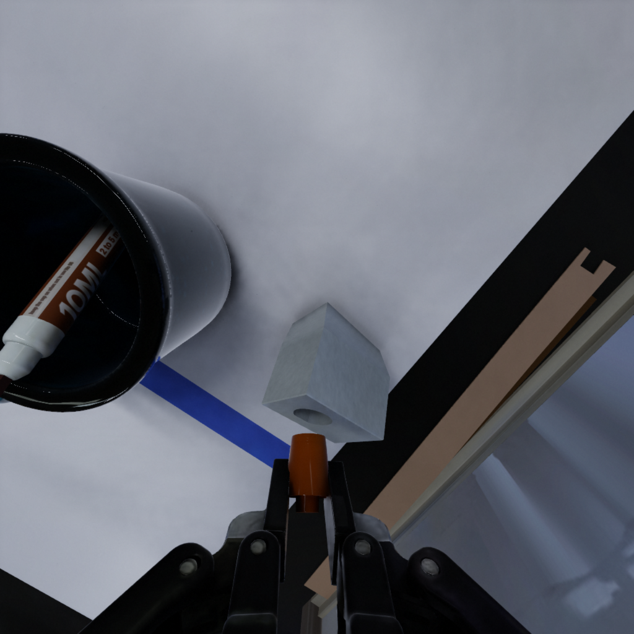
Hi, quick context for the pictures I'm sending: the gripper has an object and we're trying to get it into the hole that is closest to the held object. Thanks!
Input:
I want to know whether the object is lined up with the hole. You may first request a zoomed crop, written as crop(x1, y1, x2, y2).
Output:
crop(200, 360, 390, 550)
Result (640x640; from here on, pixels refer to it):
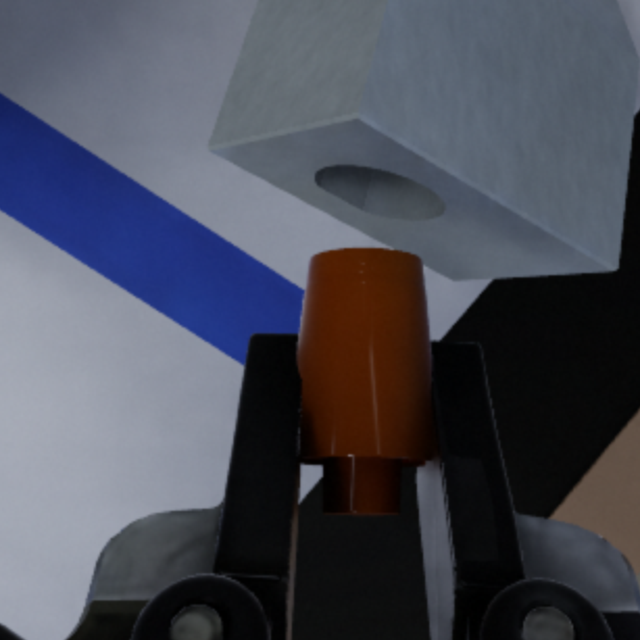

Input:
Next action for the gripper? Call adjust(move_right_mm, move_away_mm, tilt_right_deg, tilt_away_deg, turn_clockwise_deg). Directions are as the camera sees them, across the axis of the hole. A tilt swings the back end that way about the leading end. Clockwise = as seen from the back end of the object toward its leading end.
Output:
adjust(-0.3, 3.0, -13, -3, 0)
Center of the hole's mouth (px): [379, 193]
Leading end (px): [366, 260]
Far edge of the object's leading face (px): [362, 273]
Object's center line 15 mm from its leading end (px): [363, 387]
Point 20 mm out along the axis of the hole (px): [343, 345]
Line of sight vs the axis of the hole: 71.4 degrees
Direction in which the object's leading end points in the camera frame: [0.01, -0.84, 0.54]
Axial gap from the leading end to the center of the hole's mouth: 10 mm
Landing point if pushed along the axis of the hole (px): [383, 187]
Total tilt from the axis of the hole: 13.2 degrees
